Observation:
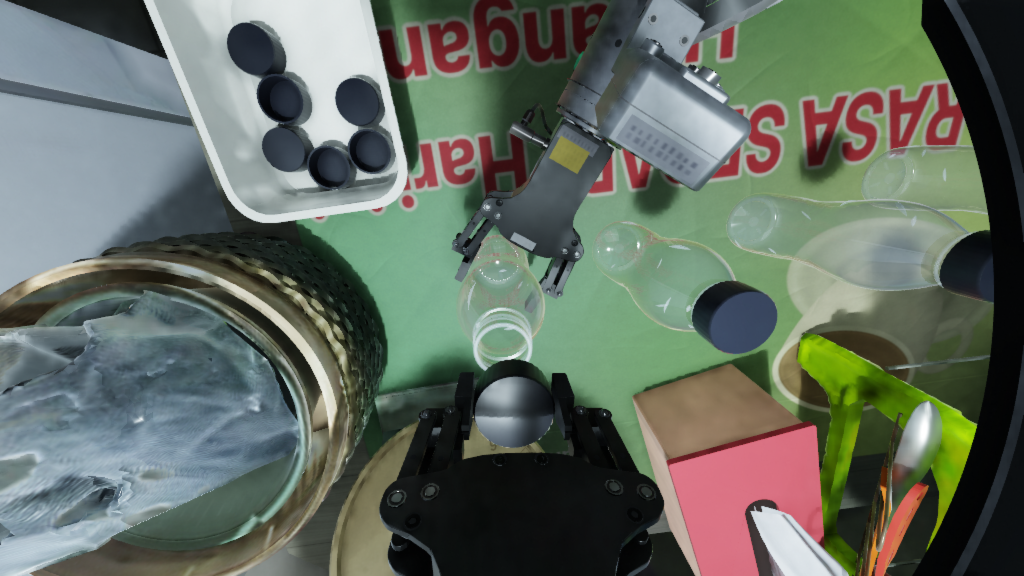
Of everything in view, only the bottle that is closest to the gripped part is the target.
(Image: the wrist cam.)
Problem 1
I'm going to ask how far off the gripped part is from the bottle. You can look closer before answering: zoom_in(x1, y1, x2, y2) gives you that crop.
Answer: zoom_in(400, 270, 580, 450)
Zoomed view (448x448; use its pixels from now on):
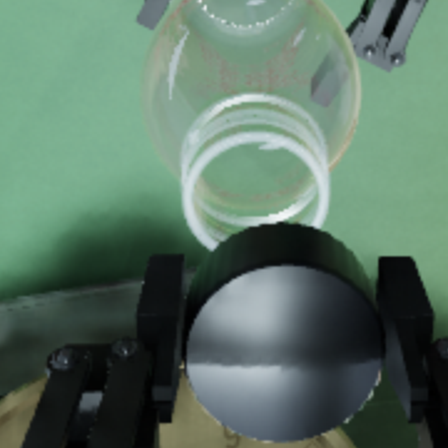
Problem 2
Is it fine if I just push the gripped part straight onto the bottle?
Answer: No. Swing the gripped part's tail end 6° farther from the camera, pivoting on its leading end. Move the gripped part 4 mm left and 17 mm closer to the camera. Then slide it straight on.
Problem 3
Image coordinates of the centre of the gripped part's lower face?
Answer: (280, 309)
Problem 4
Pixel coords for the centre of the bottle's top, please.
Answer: (256, 201)
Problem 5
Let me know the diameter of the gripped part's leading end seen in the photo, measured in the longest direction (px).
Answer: 188
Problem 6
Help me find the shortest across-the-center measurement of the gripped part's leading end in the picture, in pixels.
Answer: 170
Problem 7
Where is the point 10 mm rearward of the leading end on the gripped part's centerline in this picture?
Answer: (282, 334)
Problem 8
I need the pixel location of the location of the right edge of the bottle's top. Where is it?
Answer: (330, 196)
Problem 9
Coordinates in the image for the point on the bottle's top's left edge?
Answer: (182, 207)
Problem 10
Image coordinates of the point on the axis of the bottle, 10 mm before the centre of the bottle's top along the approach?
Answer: (257, 224)
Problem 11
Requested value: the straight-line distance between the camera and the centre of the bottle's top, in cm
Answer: 19.8 cm
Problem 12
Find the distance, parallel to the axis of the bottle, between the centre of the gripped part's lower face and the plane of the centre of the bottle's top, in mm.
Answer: 17 mm
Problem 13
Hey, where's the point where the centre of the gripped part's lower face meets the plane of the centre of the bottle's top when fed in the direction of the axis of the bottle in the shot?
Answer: (276, 265)
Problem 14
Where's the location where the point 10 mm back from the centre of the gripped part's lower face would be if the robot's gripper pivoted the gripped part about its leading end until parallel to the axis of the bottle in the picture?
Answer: (282, 339)
